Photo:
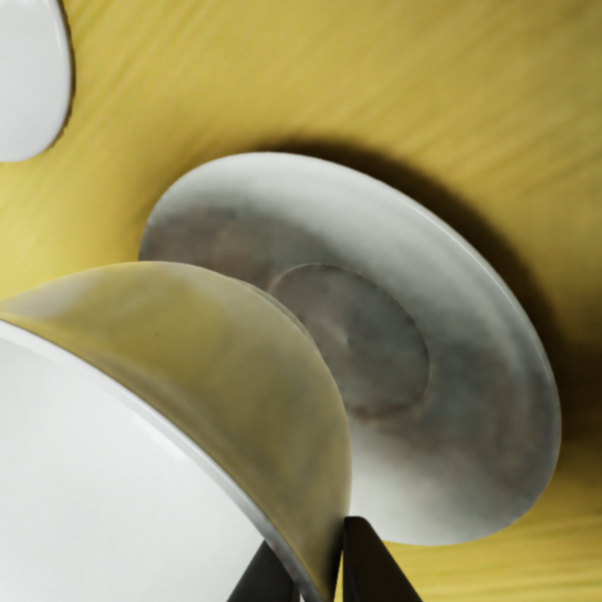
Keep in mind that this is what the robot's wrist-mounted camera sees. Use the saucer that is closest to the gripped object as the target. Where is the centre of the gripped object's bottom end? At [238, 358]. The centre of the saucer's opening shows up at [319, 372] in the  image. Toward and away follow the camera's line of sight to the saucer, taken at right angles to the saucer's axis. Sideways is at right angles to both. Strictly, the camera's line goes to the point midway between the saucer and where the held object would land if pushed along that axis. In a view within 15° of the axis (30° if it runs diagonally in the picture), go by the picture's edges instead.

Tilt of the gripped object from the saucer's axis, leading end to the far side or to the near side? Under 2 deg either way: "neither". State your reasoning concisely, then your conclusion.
If it were straight, the gripped object would be seen about 54° from end-on
It's seen about 48° from end-on
Its tail end leans 54 - 48 = 6° to the near side, so its leading end points to the far side
Final answer: Far side
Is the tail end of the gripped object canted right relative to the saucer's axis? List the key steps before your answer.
Leading end at [238, 358]
50 mm back along its center line: [62, 566]
If it were straight, that would be at [41, 565]
The difference has a component of 17.7 px right
At about 7.14 px/mm, that's 17.7 / 7.14 = 2.5 mm
Its tail end leans asin(2.5 / 50) = 3° that way, so its leading end points left
Final answer: Yes
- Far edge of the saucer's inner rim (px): [238, 455]
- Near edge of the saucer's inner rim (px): [441, 246]
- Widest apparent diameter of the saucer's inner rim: 445 px
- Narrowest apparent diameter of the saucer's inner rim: 288 px
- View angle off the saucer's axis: 50 deg
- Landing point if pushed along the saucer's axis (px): [269, 325]
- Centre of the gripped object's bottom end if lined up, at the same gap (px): [291, 407]
